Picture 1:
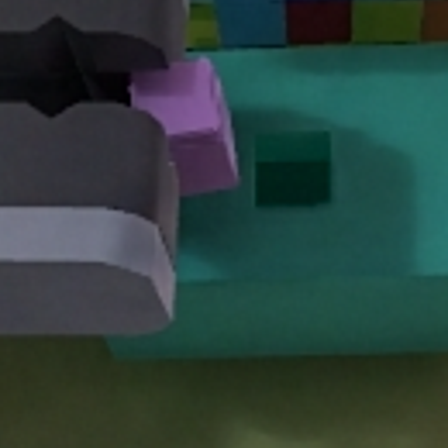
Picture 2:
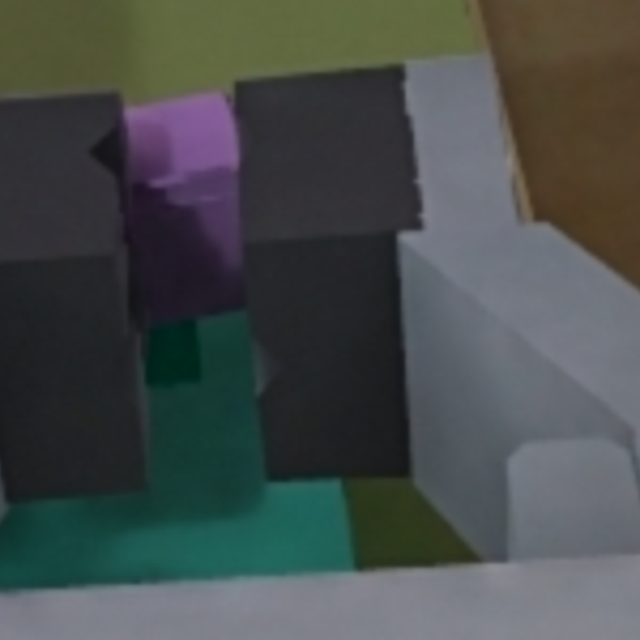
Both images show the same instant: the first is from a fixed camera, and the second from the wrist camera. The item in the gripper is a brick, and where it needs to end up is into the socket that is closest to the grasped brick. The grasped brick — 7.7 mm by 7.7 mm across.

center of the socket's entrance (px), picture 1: (291, 168)
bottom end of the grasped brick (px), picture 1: (195, 157)
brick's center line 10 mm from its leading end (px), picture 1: (175, 106)
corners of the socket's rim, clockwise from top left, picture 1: (251, 133), (330, 131), (331, 204), (251, 206)
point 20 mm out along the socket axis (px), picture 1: (284, 72)
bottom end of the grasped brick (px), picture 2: (195, 276)
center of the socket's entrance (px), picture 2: (136, 348)
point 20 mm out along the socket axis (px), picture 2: (103, 106)
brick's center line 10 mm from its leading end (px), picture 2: (180, 154)
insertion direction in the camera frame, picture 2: [0.14, 0.81, 0.57]
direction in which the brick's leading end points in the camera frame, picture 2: [0.15, 0.76, 0.63]
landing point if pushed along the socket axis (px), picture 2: (213, 430)
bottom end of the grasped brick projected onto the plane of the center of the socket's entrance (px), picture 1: (206, 212)
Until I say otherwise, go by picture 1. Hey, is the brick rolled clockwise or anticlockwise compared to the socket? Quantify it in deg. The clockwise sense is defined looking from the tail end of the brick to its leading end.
anticlockwise, 7°
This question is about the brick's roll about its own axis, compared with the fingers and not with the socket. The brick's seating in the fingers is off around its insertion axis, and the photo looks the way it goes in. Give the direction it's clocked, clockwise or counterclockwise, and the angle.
counterclockwise, 10°
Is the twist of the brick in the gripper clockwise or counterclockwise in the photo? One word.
counterclockwise
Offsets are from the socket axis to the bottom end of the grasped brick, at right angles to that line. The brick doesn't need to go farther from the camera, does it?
Yes, it does.
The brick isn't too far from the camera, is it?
No, it isn't.
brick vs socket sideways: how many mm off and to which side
9.4 mm, left
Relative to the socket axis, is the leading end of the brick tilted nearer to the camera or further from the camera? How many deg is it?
nearer, 1°
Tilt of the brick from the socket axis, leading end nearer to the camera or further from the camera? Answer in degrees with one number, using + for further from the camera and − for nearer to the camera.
-1
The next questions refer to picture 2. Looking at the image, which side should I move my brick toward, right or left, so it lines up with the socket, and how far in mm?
Left, 4.4 mm
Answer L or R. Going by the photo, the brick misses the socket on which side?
R
